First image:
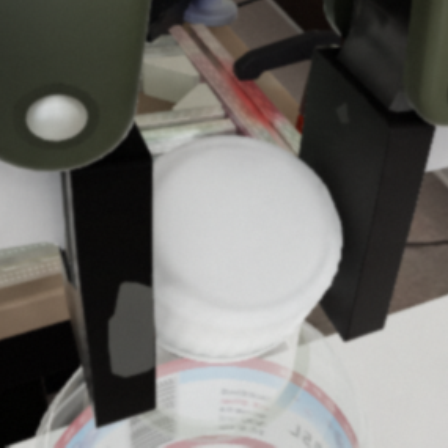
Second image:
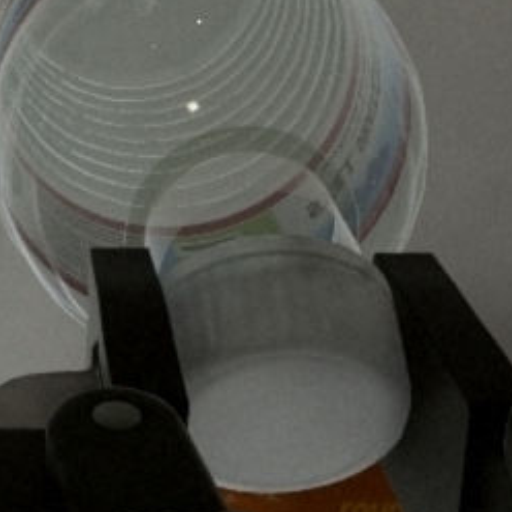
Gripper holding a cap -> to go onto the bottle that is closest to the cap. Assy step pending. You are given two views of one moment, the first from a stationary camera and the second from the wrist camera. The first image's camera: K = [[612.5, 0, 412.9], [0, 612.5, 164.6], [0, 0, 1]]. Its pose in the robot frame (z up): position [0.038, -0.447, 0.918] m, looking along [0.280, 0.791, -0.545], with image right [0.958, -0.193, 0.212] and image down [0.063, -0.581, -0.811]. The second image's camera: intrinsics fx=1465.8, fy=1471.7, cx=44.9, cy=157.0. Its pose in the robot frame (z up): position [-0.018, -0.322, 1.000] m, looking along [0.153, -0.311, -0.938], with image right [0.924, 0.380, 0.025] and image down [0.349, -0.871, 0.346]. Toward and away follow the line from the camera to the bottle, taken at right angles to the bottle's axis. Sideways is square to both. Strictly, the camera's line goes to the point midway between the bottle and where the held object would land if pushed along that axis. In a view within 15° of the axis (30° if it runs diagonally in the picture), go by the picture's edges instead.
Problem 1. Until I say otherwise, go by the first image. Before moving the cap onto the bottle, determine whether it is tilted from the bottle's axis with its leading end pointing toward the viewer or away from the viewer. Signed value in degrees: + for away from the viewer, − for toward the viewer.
23
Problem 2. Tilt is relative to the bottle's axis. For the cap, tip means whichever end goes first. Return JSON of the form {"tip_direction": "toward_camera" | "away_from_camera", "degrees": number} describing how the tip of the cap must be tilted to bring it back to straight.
{"tip_direction": "toward_camera", "degrees": 23}
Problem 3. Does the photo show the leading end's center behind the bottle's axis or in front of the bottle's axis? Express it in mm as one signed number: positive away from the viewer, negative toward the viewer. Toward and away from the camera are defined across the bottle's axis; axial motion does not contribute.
-0.5
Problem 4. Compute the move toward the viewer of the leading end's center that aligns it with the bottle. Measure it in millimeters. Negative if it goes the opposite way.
-0.5
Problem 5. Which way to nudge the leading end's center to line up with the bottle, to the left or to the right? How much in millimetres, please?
0.3 mm right
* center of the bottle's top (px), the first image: (219, 353)
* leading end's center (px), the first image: (222, 264)
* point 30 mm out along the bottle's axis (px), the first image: (228, 212)
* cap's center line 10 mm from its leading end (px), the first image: (235, 235)
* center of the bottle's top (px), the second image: (243, 241)
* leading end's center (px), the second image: (266, 318)
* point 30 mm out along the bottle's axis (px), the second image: (285, 354)
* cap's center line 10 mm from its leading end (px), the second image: (276, 391)
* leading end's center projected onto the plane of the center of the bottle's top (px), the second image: (238, 244)
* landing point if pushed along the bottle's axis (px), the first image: (217, 355)
